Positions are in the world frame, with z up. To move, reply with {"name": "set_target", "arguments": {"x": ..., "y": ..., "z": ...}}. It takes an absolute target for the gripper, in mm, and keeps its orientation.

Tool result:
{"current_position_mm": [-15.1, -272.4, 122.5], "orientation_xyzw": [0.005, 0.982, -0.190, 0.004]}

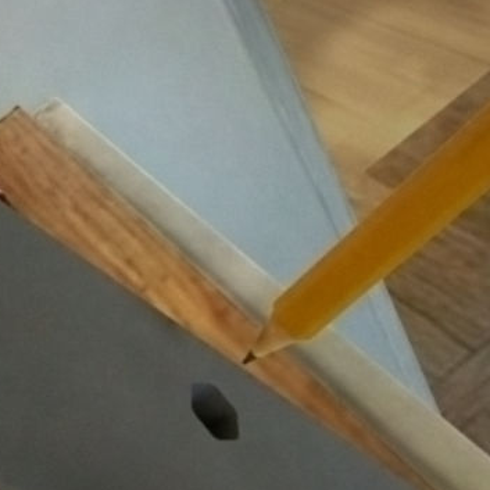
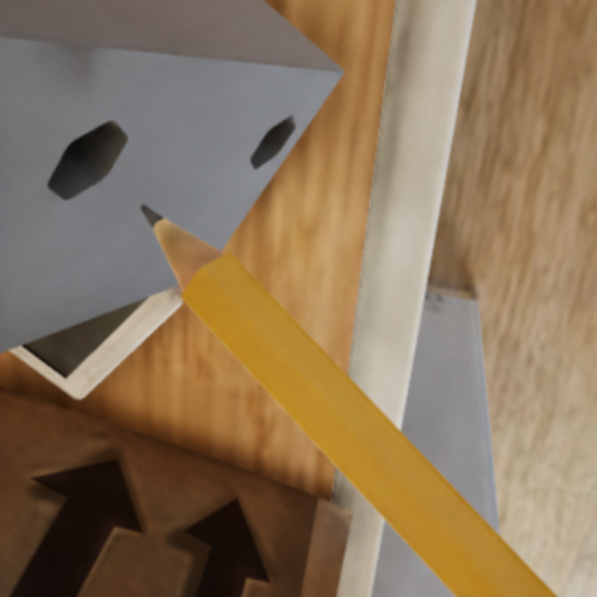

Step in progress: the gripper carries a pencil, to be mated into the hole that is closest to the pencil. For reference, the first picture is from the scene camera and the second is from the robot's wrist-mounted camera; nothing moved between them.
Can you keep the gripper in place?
{"name": "set_target", "arguments": {"x": -15.1, "y": -272.4, "z": 122.5}}
